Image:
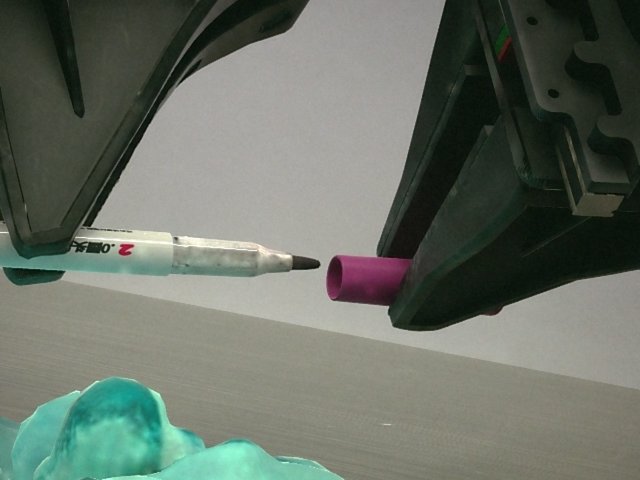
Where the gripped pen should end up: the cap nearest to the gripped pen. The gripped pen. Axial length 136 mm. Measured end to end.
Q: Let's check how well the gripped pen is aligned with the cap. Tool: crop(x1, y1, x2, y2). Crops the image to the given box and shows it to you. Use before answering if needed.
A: crop(220, 200, 390, 370)
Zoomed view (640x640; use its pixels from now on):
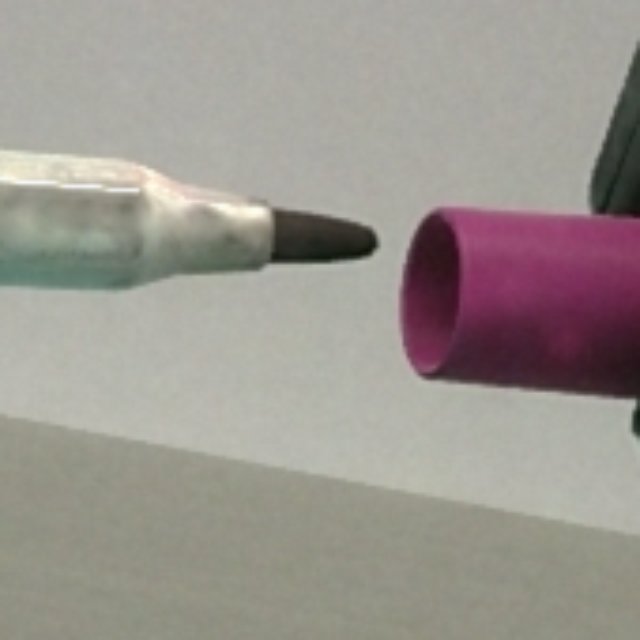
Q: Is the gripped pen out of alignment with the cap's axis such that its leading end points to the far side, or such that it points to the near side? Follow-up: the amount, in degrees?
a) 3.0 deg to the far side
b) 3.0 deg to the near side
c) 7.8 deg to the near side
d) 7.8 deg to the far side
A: b
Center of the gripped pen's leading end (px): (377,242)
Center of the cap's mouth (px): (430,293)
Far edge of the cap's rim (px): (403,290)
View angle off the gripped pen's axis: 71.6 deg
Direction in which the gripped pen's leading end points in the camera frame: [0.95, 0.06, 0.31]
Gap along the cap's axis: 3.5 mm
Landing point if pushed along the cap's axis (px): (429,247)
